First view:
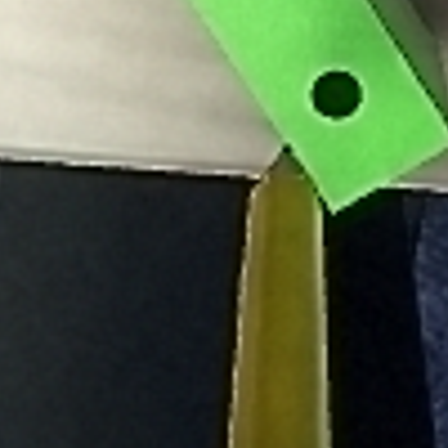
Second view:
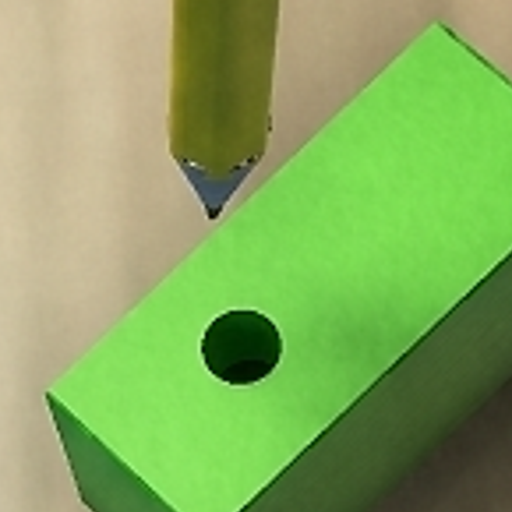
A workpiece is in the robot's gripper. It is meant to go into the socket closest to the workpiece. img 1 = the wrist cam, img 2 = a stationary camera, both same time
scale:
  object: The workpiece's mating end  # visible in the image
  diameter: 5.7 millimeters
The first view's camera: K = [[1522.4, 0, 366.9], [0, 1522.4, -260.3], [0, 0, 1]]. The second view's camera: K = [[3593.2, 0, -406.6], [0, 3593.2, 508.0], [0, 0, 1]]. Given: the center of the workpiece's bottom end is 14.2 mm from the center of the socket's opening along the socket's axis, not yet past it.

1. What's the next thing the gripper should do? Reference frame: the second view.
Tilt the workpiece's tail end 5 degrees to the left, pivoting on its leading end. Move the workpiece 6 mm toward the viewer. Then slide it straight in.
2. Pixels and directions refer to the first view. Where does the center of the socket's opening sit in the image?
(336, 95)
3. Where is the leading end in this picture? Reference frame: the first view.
(287, 146)
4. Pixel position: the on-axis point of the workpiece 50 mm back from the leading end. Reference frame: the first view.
(281, 367)
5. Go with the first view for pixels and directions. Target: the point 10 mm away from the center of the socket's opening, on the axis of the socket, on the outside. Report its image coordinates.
(337, 130)
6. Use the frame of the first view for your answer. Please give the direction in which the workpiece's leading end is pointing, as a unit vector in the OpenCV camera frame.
[-0.04, -0.09, 0.99]
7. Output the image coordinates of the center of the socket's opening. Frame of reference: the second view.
(241, 346)
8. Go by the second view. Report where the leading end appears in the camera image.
(213, 216)
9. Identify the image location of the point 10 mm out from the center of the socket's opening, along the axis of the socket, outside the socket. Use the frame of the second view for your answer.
(233, 304)
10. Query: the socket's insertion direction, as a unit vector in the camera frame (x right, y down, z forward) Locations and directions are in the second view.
[0.23, 0.29, 0.93]
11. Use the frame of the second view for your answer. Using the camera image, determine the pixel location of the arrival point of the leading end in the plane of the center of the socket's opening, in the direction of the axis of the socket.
(224, 280)
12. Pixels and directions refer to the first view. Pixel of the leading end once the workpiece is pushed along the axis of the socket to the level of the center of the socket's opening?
(289, 95)
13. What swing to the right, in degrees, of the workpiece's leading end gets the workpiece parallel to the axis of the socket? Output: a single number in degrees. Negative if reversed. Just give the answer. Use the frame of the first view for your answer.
0
